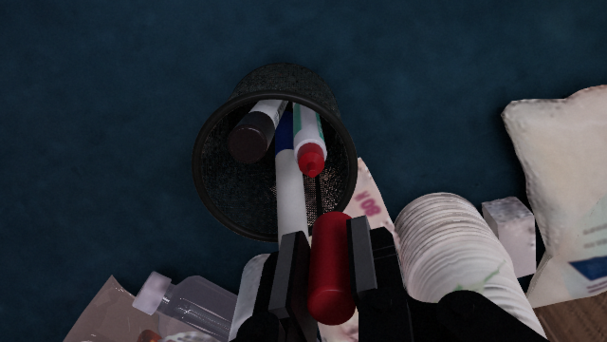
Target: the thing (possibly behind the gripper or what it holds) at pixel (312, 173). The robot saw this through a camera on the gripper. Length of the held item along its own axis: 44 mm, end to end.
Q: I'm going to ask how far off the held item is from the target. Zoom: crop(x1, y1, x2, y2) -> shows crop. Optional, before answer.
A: crop(240, 130, 420, 310)
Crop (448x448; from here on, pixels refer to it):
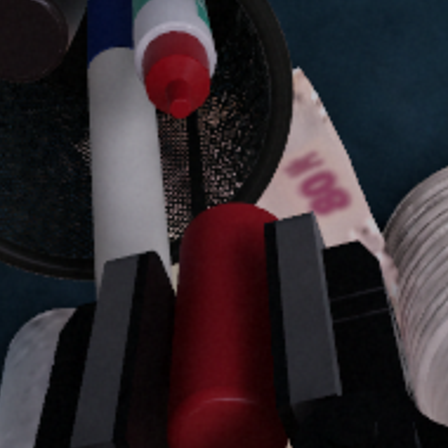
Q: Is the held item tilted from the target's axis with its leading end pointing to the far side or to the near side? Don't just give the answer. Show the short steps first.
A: Leading end at (237, 252)
30 mm back along its center line: (230, 372)
If it were straight, that would be at (250, 378)
The difference has a component of 6.2 px to the near side
At about 6.32 px/mm, that's 6.2 / 6.32 = 1.0 mm
Its back end leans asin(1.0 / 30) = 2° that way, so its leading end points to the far side
Answer: far side
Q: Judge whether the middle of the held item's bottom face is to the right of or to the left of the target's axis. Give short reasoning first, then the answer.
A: Leading end at (237, 252), target at (180, 109)
Gap along the axis ≈ 34.6 mm
Pushed straight on, it lands at (225, 150)
Its miss has a component of 42.7 px right
Scale that way ≈ 5.53 px/mm
Offset = 42.7 / 5.53 = 7.7 mm
Answer: right
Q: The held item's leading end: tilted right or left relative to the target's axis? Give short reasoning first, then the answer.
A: Leading end at (237, 252)
30 mm back along its center line: (230, 372)
If it were straight, that would be at (250, 378)
The difference has a component of 19.8 px left
At about 7.79 px/mm, that's 19.8 / 7.79 = 2.5 mm
Its back end leans asin(2.5 / 30) = 5° that way, so its leading end points right
Answer: right
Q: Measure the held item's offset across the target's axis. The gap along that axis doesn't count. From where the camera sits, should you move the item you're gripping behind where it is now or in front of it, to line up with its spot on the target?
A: In front
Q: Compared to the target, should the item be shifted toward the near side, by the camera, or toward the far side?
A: Toward the near side, 8.8 mm.
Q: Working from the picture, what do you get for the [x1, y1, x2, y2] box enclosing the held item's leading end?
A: [180, 201, 294, 301]
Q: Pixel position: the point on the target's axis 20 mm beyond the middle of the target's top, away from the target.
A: (181, 160)
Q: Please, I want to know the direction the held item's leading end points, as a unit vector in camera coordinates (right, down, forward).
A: [0.09, -0.39, 0.92]
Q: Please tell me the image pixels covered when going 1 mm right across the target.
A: 5.6
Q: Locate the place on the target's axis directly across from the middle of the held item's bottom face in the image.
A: (182, 205)
